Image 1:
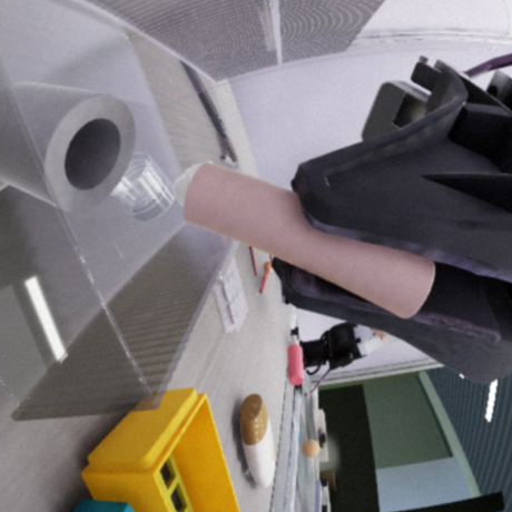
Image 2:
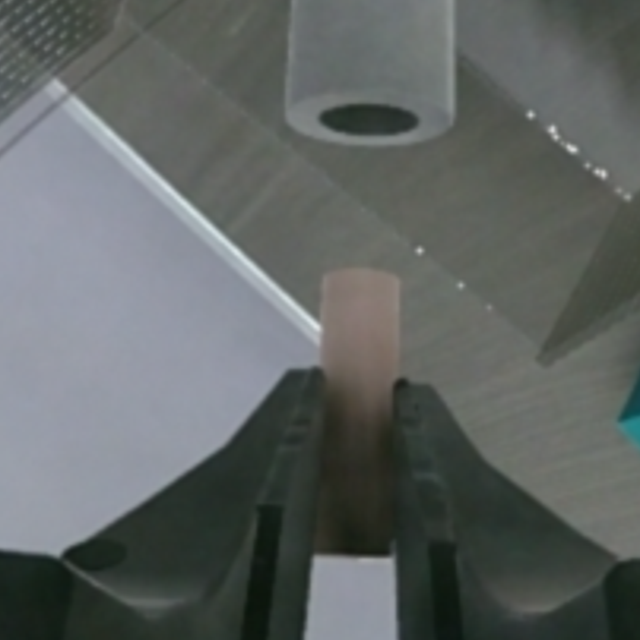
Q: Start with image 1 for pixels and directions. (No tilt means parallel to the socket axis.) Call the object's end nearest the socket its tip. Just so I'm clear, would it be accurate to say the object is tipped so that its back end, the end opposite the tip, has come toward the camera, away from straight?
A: No
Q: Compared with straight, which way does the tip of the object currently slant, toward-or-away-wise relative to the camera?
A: Toward the camera
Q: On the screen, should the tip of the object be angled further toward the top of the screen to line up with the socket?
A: Yes
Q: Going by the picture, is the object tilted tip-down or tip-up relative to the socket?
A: tip-down
